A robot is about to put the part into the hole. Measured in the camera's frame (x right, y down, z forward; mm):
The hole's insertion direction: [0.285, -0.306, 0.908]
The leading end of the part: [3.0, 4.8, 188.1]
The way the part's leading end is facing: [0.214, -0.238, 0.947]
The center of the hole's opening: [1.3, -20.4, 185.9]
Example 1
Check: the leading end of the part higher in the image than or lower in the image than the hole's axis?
lower

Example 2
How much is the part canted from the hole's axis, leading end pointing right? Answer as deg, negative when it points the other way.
-4

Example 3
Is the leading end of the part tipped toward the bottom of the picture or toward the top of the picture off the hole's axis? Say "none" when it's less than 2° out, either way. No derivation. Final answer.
down

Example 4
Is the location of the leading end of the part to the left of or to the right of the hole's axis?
right
